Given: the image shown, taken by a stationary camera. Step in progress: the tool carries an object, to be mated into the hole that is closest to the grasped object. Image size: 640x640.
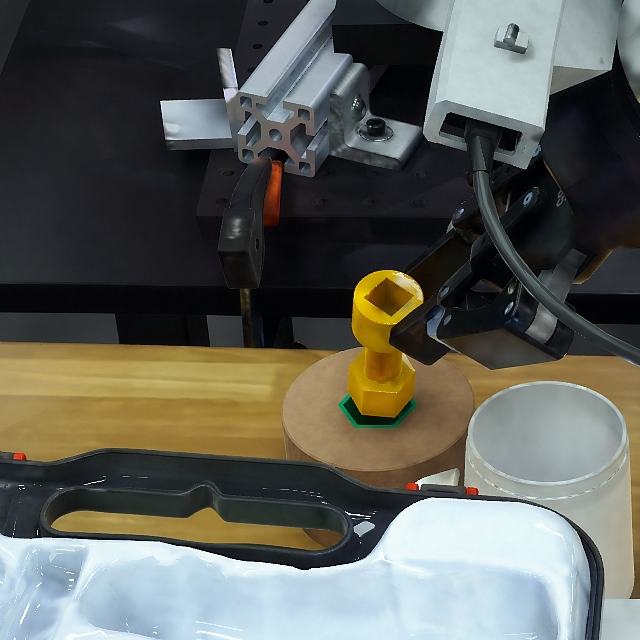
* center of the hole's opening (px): (377, 404)
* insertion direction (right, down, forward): [0.08, 0.78, 0.62]
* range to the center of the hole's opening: 96.7 cm
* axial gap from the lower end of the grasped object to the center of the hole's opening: 6.7 mm
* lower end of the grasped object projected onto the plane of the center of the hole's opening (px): (381, 405)
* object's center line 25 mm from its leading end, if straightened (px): (376, 348)
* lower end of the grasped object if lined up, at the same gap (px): (376, 393)
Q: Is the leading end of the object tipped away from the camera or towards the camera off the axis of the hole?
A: away
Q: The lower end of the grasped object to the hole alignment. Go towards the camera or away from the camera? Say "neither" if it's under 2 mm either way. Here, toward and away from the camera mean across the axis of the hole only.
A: neither
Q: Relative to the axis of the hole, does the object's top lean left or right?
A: right
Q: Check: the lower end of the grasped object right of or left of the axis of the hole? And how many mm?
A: 1.5 mm right
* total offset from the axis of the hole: 1.6 mm
